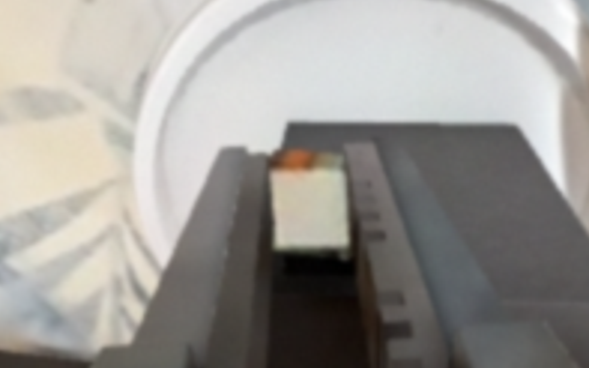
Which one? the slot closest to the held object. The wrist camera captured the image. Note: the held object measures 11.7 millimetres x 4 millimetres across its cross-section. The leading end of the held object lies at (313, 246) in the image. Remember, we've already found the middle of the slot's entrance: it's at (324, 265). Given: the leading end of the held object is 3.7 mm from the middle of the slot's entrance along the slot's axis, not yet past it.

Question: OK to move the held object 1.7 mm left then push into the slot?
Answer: Not yet. That move goes the wrong way. Roll the held object 10° counterclockwise, as seen from its rear end. Move the held object 1.7 mm right. Then push it straight in.
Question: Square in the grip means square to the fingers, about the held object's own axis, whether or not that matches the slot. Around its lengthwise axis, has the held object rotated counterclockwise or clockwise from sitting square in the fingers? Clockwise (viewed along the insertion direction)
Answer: clockwise
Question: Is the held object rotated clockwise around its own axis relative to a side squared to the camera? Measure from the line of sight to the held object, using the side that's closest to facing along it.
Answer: yes
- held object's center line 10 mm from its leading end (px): (313, 186)
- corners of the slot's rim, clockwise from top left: (284, 255), (366, 257), (367, 276), (281, 274)
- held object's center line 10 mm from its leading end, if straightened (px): (312, 185)
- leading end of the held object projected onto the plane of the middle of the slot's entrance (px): (313, 267)
